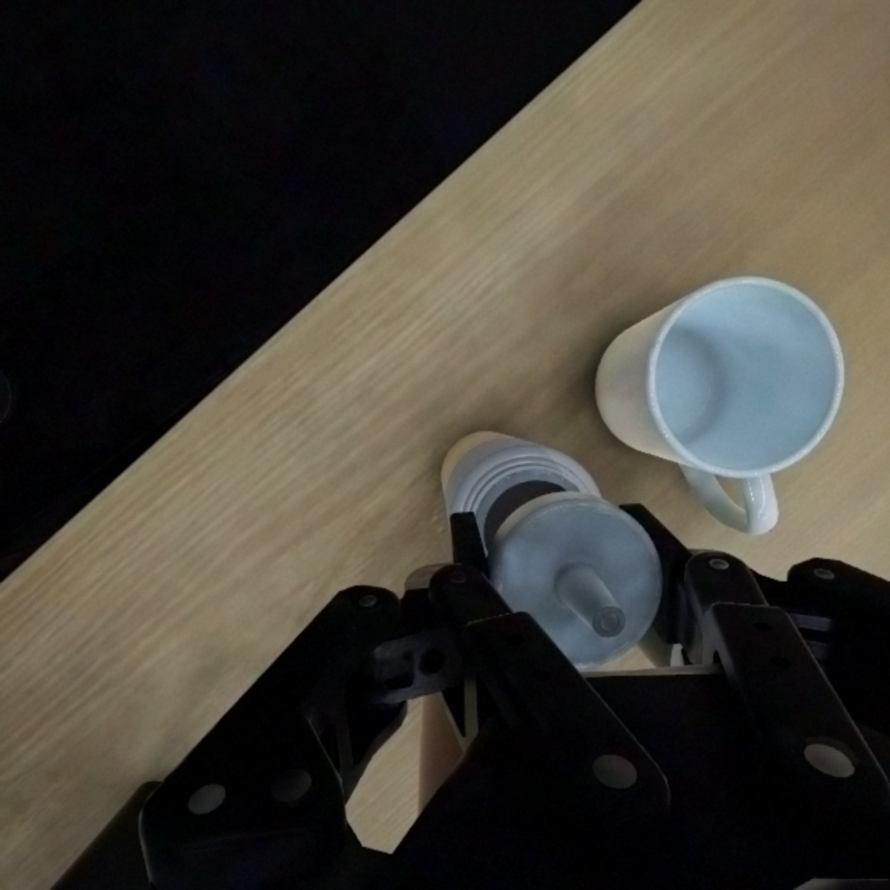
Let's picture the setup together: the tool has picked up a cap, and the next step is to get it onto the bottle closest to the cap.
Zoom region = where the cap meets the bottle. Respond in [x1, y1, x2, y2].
[410, 390, 740, 720]
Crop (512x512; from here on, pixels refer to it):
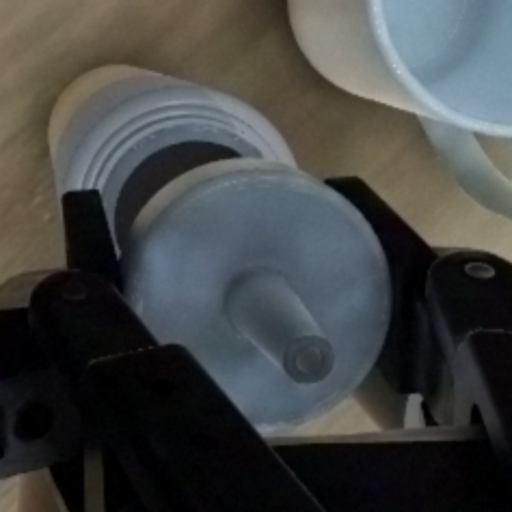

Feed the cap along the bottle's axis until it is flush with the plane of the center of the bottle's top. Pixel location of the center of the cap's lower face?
(211, 246)

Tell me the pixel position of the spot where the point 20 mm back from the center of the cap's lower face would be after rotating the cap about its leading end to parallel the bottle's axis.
(277, 323)

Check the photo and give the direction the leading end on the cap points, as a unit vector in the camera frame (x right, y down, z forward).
[-0.03, -0.06, 1.00]

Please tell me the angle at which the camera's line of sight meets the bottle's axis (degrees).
15.6

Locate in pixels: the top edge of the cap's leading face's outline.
(244, 156)

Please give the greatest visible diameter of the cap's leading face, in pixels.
255

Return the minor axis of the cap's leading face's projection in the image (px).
246

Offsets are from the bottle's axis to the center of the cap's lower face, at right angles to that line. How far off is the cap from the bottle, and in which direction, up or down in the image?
4.6 mm down

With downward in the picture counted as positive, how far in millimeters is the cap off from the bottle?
+4.6 mm

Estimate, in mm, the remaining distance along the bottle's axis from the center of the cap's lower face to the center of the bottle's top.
24.6 mm

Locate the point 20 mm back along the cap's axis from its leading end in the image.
(278, 323)

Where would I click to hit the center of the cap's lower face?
(243, 283)
